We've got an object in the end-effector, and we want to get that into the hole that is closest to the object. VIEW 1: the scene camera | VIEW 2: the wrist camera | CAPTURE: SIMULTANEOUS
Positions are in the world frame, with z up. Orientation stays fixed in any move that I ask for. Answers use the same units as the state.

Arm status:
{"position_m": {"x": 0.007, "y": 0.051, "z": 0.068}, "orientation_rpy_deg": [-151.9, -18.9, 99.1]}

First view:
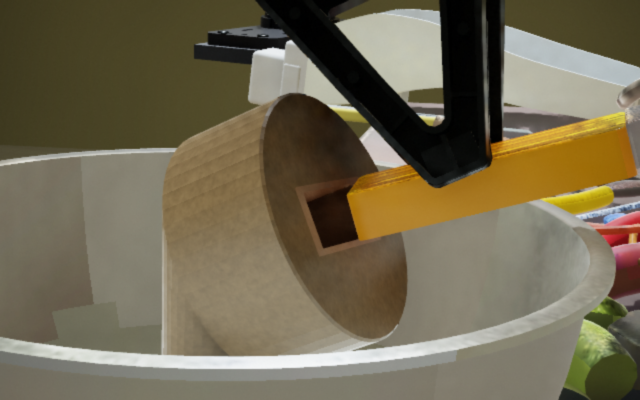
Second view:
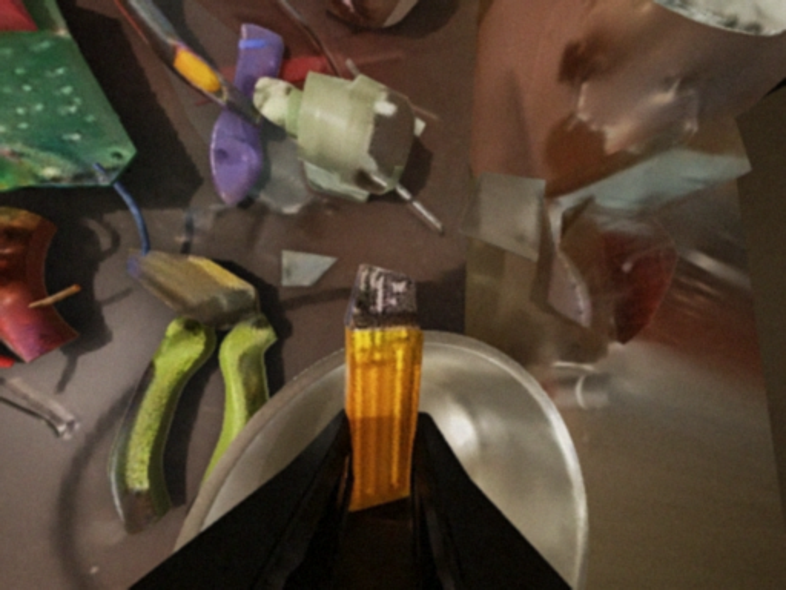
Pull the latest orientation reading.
[-151.9, -18.9, 99.1]
